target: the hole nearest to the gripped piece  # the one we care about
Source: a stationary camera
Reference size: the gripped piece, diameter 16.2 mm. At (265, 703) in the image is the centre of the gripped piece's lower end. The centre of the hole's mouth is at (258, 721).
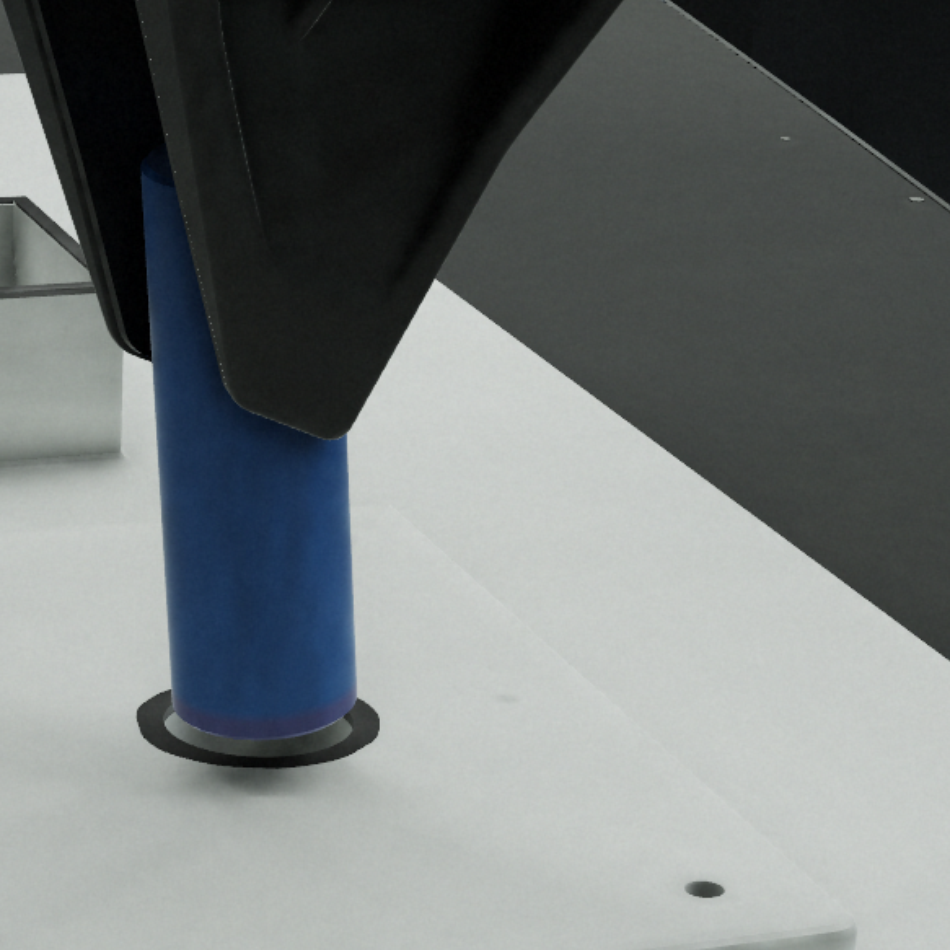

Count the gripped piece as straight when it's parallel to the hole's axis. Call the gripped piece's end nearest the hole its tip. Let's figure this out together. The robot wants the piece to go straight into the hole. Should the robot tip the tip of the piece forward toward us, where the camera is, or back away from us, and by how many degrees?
Forward toward us, 3.3 degrees.
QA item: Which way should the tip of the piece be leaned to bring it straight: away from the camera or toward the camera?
The tip should be leaned 3.3° toward the camera.
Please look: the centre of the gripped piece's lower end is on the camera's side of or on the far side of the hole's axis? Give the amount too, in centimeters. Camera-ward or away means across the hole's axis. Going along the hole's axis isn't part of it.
Camera's side, 1.02 cm
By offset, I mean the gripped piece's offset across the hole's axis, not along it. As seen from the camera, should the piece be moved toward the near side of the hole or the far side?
far
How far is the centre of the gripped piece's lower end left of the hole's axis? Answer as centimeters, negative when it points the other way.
-0.05
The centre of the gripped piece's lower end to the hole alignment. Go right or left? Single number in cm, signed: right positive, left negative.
-0.05
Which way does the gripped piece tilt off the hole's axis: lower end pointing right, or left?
Right
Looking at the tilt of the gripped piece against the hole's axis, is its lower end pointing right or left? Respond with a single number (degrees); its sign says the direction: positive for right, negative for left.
4.3
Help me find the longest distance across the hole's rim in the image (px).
191 px
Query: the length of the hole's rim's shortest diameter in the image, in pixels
70 px
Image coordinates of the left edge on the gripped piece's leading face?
(172, 706)
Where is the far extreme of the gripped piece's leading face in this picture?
(265, 664)
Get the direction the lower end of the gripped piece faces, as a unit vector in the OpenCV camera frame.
[0.02, 0.92, 0.40]
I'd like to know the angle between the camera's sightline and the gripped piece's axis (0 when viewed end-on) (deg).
65.1°
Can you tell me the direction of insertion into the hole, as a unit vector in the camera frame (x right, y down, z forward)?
[-0.06, 0.94, 0.34]
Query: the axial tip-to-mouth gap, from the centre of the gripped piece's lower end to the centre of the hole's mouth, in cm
0.58 cm
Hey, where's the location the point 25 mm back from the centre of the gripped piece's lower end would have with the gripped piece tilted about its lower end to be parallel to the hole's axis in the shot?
(273, 430)
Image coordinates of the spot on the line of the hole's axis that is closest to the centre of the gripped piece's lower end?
(260, 660)
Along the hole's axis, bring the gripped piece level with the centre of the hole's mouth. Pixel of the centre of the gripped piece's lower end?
(263, 764)
